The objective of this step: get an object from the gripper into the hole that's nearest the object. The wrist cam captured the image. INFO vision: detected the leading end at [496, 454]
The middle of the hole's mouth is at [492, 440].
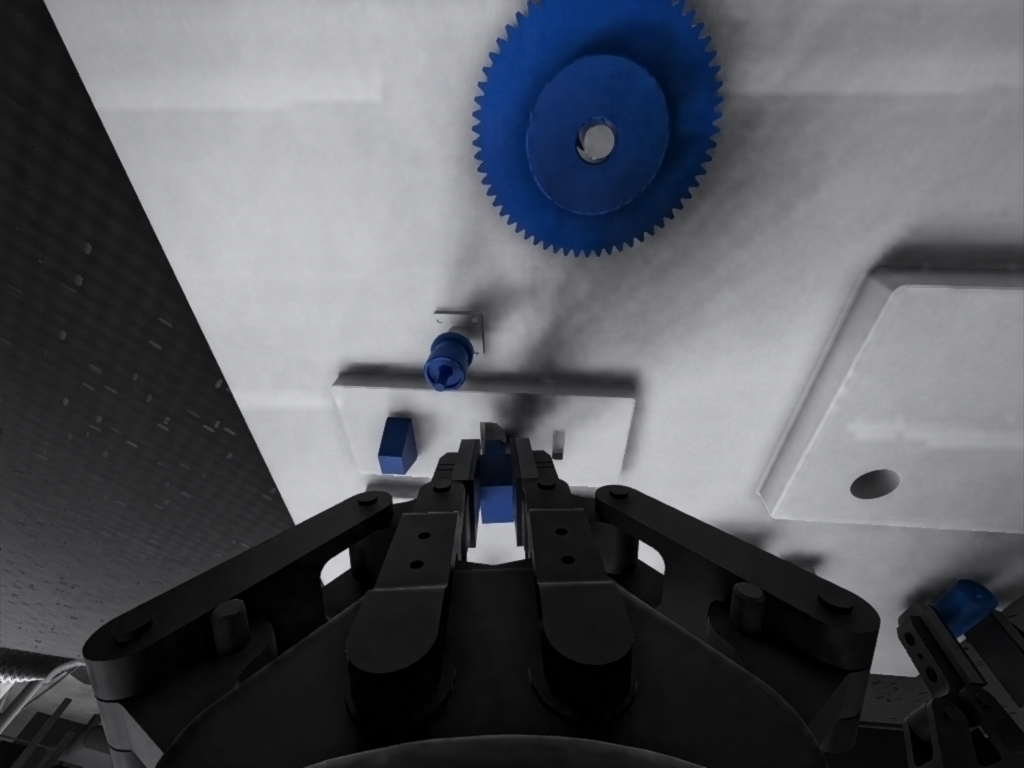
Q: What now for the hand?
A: Swing the object's tail end 7° left, pivoting on its leading end. Move the object 2.4 mm left and 5.2 mm closer to the camera. Then slide it straight in.
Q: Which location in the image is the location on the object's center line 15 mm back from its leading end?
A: [496, 482]
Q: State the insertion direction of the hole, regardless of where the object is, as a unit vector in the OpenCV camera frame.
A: [0.08, -0.58, 0.81]
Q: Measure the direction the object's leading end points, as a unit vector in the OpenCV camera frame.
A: [-0.04, -0.59, 0.81]
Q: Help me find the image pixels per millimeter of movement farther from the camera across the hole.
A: 1.8
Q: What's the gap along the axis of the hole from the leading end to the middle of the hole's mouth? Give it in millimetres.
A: 2.4 mm
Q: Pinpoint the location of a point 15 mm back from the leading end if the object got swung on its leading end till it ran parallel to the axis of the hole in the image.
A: [491, 482]
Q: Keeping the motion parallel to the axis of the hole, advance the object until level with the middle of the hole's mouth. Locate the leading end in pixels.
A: [496, 450]
